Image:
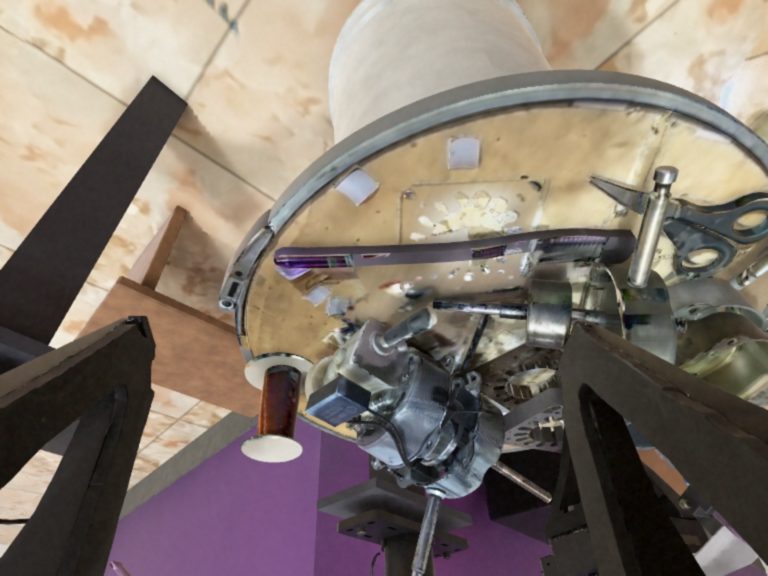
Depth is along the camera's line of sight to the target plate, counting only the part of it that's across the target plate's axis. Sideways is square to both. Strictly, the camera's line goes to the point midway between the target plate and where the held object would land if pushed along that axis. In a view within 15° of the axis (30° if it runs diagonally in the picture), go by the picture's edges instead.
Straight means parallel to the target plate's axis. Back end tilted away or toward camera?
away

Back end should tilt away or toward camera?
toward

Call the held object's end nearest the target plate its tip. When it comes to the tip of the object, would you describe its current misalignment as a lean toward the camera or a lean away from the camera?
Toward

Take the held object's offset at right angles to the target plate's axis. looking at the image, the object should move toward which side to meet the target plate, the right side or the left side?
the left side

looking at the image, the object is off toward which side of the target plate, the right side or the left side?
the right side

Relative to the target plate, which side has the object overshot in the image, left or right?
Right

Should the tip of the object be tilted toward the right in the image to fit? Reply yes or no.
no

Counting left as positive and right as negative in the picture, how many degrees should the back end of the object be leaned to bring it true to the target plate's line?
-4°

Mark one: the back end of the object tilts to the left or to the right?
left

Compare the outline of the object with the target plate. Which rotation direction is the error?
Counterclockwise
